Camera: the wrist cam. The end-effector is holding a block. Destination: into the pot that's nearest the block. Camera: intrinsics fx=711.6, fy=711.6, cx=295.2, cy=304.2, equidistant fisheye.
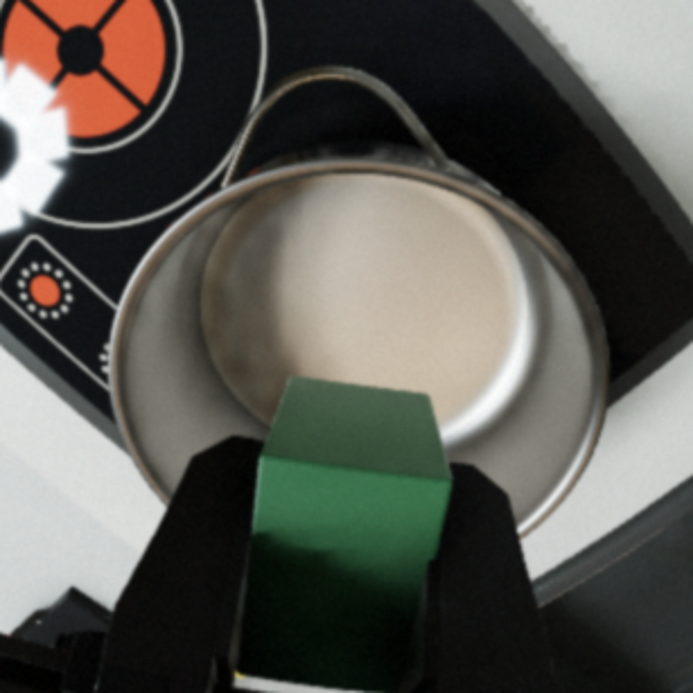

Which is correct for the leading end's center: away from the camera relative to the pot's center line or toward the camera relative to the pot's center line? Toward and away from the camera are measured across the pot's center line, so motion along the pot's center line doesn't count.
Toward

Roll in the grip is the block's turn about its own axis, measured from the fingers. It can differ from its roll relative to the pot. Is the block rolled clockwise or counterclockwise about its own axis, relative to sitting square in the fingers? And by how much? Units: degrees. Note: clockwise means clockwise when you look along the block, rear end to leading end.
0 degrees

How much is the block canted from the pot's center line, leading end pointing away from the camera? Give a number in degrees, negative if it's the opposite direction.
14

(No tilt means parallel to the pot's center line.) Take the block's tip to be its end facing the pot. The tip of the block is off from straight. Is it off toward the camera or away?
away

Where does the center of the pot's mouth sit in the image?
(355, 413)

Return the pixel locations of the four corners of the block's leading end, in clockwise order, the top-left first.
(289, 374), (430, 392), (395, 573), (267, 555)

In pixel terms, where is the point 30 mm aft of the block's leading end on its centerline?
(339, 562)

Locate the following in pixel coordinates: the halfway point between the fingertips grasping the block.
(344, 508)

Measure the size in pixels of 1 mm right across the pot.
4.3

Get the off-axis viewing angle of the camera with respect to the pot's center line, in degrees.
34 degrees

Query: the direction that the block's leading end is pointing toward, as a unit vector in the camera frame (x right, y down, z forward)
[0.10, -0.18, 0.98]

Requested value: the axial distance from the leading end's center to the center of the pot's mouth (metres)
0.0354 m

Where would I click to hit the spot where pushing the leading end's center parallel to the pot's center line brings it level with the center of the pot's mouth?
(354, 382)
